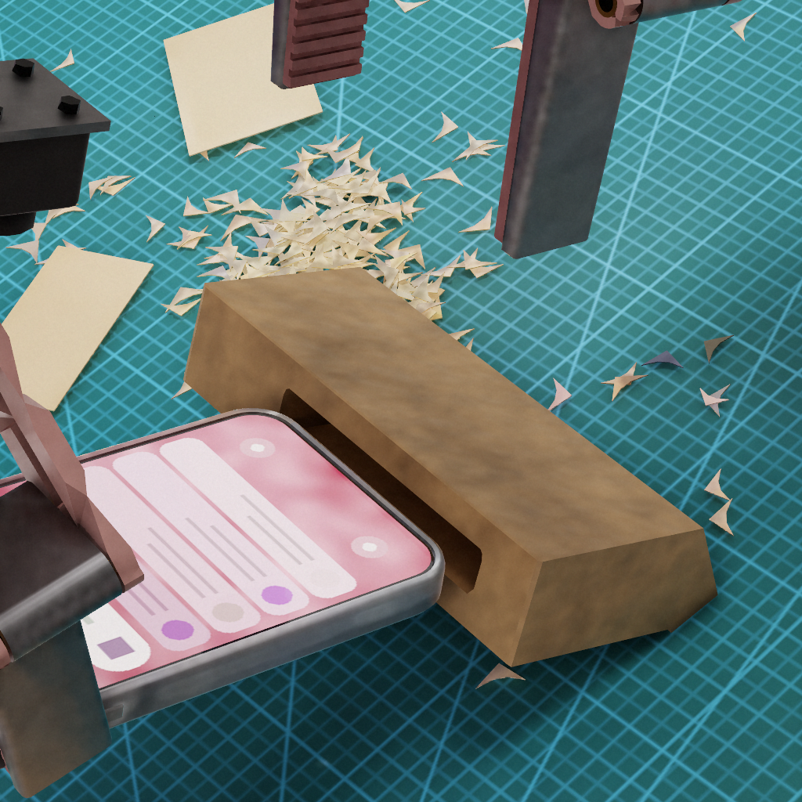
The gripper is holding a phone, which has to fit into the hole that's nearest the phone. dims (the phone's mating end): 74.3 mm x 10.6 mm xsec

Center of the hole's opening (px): [375, 487]
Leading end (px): [363, 496]
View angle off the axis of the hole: 52 degrees
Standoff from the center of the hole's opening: 2.6 mm
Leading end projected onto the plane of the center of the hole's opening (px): [372, 494]
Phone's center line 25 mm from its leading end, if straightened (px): [274, 512]
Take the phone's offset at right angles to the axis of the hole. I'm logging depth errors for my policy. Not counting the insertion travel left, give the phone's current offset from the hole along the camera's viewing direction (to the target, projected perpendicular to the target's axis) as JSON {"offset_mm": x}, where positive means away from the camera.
{"offset_mm": 1.6}
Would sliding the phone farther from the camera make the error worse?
Yes
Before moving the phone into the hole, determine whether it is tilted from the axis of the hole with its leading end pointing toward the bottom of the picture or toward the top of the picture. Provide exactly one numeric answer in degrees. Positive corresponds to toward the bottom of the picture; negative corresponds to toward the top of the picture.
-7
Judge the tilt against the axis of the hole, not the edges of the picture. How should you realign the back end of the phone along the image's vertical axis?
Tilt it up
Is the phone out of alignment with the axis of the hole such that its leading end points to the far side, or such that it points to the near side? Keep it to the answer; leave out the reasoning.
Near side
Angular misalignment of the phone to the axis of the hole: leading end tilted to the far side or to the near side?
Near side
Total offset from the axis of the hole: 2.2 mm
